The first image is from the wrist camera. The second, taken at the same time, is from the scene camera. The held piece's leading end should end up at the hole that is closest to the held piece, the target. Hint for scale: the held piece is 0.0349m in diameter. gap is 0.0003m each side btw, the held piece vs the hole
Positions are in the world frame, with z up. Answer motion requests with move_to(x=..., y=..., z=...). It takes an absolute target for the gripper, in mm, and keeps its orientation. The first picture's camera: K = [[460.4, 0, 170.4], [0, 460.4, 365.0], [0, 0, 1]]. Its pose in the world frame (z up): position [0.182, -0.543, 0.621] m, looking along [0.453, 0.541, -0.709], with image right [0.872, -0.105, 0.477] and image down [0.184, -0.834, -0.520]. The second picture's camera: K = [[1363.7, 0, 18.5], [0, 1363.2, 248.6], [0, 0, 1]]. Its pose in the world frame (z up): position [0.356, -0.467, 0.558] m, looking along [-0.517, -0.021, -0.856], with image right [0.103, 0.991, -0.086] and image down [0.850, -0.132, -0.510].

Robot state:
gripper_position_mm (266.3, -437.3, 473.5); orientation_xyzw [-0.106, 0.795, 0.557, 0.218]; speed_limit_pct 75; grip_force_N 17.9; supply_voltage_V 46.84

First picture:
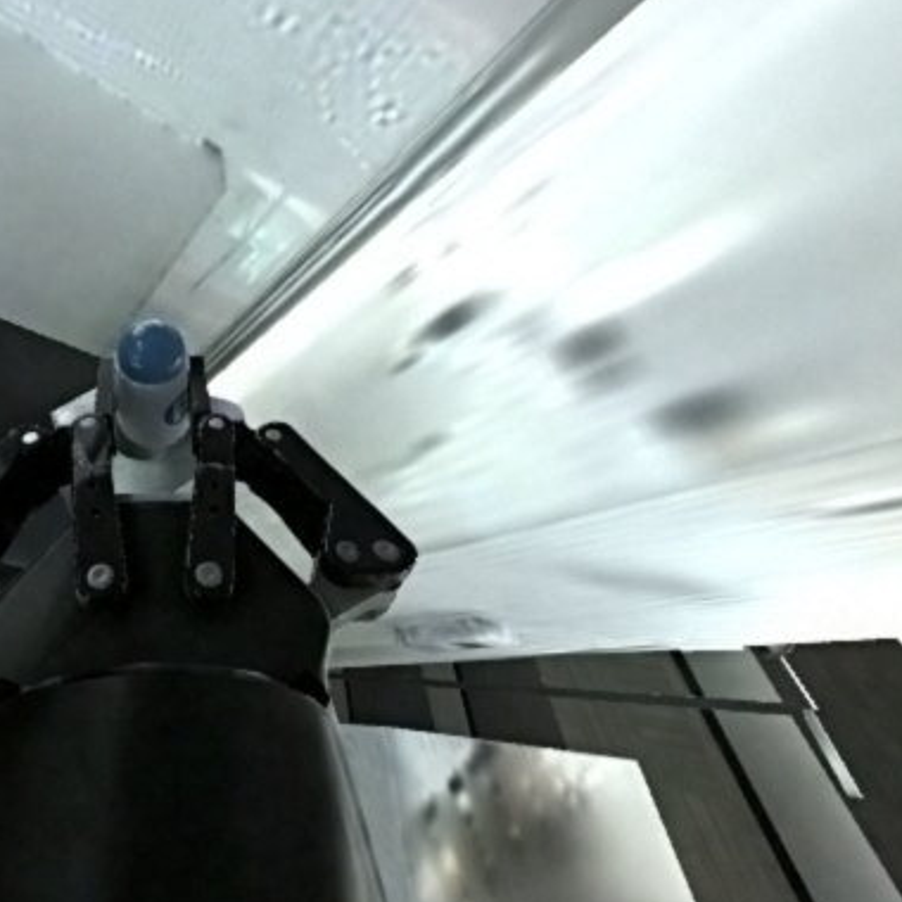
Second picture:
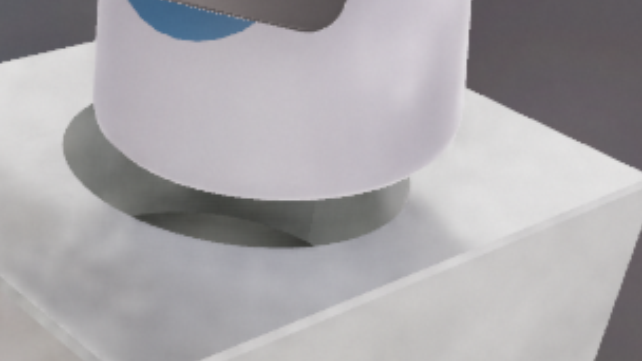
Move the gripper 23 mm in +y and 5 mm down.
move_to(x=266.3, y=-414.3, z=468.5)
